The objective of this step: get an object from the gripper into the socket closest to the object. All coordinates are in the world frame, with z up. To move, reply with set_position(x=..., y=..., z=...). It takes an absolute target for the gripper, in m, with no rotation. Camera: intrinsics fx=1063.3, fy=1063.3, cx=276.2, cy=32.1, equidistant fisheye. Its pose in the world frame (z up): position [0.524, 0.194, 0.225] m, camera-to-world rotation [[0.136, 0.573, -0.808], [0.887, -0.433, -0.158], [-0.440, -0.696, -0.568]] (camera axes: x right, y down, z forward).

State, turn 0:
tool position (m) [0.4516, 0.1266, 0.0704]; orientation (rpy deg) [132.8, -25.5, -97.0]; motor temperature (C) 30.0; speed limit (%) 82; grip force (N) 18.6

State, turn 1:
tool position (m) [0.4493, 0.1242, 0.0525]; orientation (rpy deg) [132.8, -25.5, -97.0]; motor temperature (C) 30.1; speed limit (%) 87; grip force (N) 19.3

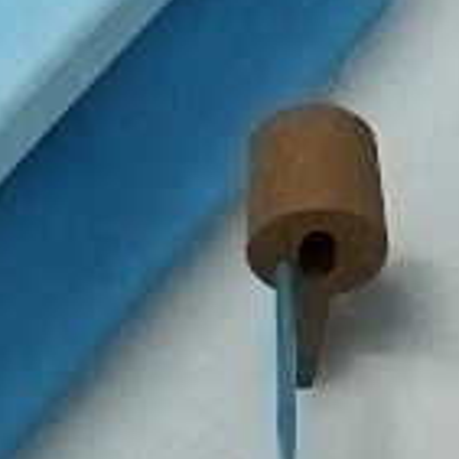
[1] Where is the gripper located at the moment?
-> [0.4493, 0.1242, 0.0525]
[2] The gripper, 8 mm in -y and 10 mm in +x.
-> set_position(x=0.4593, y=0.1162, z=0.0525)
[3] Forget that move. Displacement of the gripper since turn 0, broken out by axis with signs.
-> [-0.0023, -0.0024, -0.0179]
